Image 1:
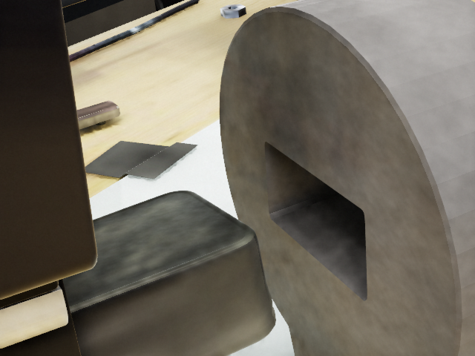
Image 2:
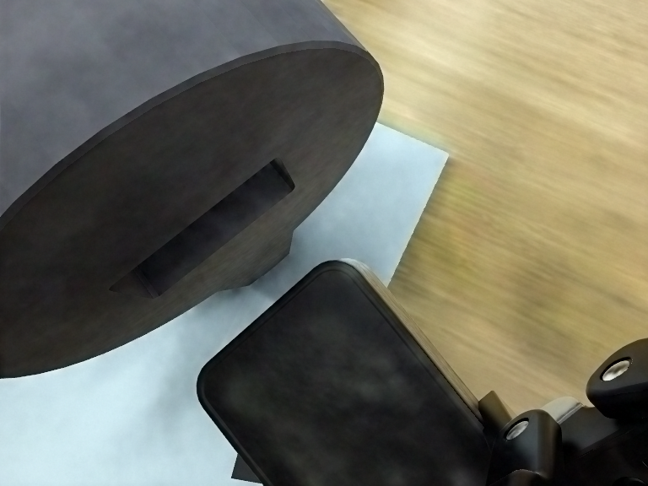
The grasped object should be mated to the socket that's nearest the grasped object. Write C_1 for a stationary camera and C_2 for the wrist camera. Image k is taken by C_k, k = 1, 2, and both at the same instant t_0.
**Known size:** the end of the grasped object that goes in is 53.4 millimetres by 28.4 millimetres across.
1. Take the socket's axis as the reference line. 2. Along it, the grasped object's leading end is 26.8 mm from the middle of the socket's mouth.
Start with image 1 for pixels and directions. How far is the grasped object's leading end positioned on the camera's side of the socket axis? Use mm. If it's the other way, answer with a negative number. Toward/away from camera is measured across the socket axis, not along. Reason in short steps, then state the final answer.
Image 1: leading end at [234, 250], socket at [311, 215]
Image 2: leading end at [272, 308], socket at [212, 233]
Let g be the gap along the axis, d the offset away from image 1's camera, and s the offset downward in image 1
s ≈ 1.6 mm
In image 1 it looks 24.4 mm out along the axis: 0.9 g + 0.44 d = 24.4
In image 2 it looks 0.6 mm across the axis (right is positive): -0.72 d + 0.69 s = 0.6
Solving: g = 26.8 mm, d = 0.7 mm
So: -0.7

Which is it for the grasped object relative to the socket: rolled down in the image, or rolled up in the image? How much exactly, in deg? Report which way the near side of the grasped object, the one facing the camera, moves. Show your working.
Across its leading end, its midline runs from [225, 206] to [242, 292]
Matched to the socket, that would run from [228, 209] to [239, 288]
So it's rolled about 10° up in the image
So: Up, 10°

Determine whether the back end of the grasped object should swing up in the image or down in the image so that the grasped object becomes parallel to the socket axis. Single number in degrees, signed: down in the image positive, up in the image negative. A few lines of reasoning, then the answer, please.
Leading end at [234, 250]
30 mm back along its center line: [138, 289]
If it were straight, that would be at [137, 287]
The difference has a component of 2.5 px down in the image
At about 3.67 px/mm, that's 2.5 / 3.67 = 0.7 mm
Its back end leans asin(0.7 / 30) = 1° that way, so its leading end points up in the image
So: -1
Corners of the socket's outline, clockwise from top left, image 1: [262, 139], [366, 212], [367, 303], [269, 217]
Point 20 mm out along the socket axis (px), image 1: [253, 237]
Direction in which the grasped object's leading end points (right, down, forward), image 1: [0.87, -0.32, 0.38]
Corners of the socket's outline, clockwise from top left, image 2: [103, 292], [281, 153], [295, 188], [156, 298]
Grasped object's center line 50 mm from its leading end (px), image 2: [394, 458]
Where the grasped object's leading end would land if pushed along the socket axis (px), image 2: [215, 233]
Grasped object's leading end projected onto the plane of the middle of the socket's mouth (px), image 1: [312, 221]
